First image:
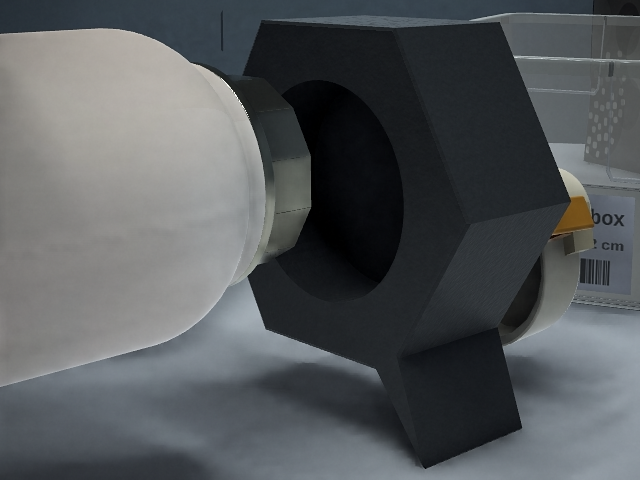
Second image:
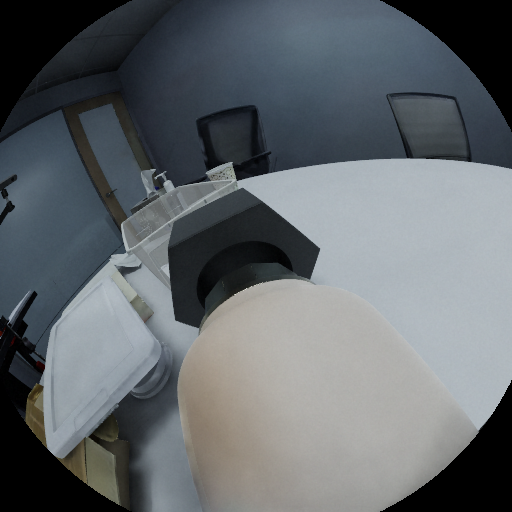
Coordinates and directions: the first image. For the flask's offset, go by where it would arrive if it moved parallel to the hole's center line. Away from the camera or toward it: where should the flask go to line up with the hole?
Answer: Away from it
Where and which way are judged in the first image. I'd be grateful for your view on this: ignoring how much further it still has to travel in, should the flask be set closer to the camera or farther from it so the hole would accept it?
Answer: farther
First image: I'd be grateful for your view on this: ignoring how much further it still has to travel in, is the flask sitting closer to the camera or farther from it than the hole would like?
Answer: closer
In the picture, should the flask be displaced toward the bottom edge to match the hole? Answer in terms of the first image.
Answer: Yes
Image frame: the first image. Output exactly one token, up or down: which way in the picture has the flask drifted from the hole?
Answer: up
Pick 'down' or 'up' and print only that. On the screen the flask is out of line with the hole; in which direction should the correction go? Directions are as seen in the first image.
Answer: down
